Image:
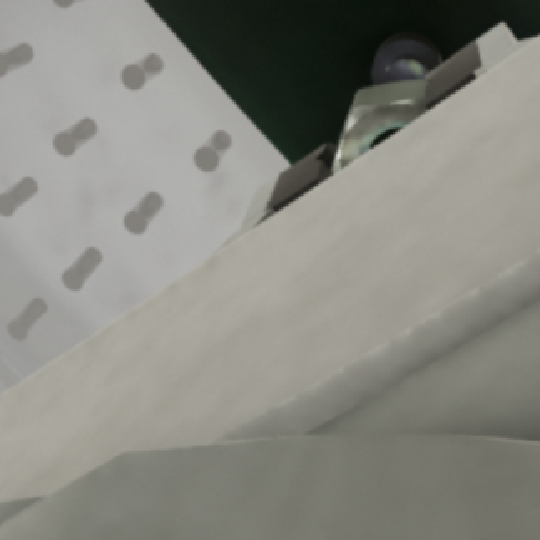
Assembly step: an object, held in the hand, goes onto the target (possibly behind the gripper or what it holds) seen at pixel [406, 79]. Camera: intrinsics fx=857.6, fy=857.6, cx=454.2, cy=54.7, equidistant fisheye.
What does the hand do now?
Swing the object's back end 5° toward the top of the picture, pivoting on its leading end. Shift the object 2.3 mm toward the top of the picture. Then slide it straight on.
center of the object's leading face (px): (402, 137)
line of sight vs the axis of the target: 12°
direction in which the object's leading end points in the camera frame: [-0.04, -0.27, 0.96]
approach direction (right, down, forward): [-0.03, -0.18, 0.98]
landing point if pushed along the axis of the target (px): (406, 91)
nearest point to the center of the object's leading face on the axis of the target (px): (402, 123)
